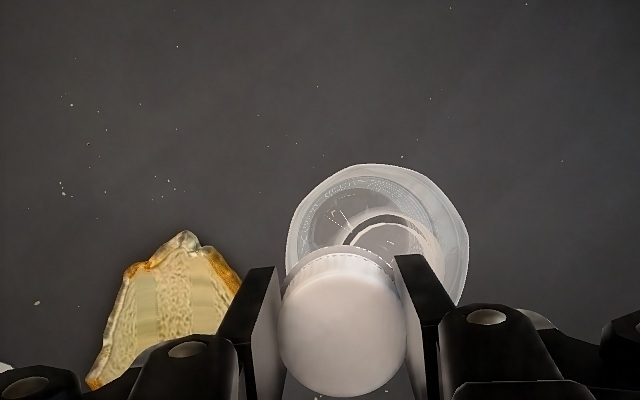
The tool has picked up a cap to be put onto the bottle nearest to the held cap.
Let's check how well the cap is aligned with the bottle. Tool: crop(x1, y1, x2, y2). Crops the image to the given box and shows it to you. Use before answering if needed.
crop(150, 60, 490, 400)
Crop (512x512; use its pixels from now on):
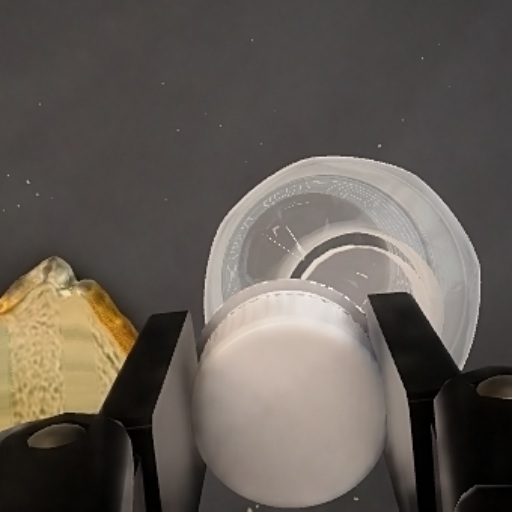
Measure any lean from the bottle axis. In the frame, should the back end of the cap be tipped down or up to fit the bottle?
up
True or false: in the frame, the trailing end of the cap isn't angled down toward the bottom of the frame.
False
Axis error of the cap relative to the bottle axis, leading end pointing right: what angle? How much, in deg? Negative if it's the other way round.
0
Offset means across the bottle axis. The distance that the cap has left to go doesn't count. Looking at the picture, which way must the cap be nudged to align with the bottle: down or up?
Up
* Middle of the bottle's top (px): [362, 312]
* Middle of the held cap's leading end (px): [288, 370]
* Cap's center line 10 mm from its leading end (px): [289, 397]
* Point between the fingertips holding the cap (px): [288, 373]
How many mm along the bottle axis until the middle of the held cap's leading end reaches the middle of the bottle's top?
Unclear from nearly end-on: roughly 13 to 28 mm. A look from the side would settle it.
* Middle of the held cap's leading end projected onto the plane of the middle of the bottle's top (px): [287, 351]
